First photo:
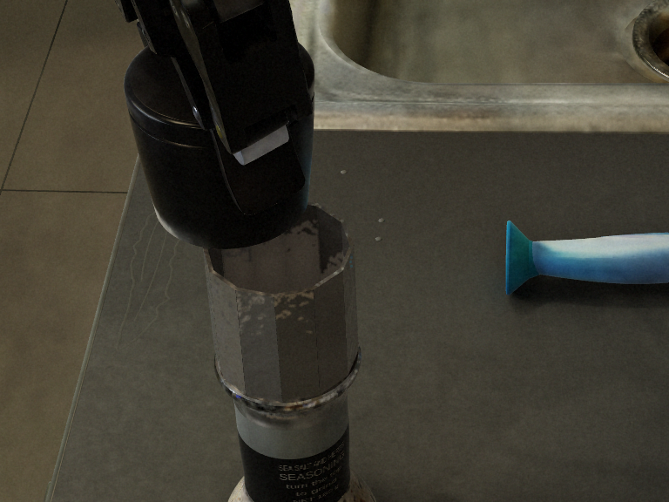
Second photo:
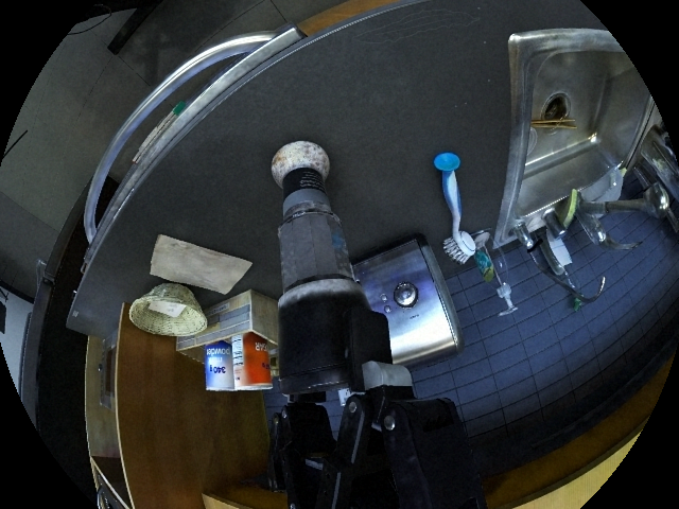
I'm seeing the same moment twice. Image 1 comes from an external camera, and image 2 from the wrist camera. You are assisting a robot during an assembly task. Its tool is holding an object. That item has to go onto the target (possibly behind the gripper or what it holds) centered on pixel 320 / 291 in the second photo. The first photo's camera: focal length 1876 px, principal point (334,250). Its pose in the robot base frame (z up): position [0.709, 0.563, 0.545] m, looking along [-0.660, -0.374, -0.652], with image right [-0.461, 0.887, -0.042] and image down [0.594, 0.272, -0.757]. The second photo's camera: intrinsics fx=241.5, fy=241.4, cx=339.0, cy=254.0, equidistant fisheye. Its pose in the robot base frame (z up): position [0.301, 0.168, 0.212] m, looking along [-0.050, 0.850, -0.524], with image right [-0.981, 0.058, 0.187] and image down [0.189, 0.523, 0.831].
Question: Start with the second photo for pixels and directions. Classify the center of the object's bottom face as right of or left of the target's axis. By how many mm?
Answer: 0 mm

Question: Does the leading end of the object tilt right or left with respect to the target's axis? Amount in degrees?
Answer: 0°

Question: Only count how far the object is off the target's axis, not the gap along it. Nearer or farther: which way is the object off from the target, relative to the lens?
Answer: Nearer

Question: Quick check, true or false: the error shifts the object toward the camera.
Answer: True
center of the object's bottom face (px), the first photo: (232,202)
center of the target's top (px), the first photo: (277,245)
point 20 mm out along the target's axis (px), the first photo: (273,198)
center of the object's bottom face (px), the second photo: (321,298)
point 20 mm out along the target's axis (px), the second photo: (325,319)
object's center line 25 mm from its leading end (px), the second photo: (328,339)
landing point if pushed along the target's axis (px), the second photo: (318,280)
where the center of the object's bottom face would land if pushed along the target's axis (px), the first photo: (234,230)
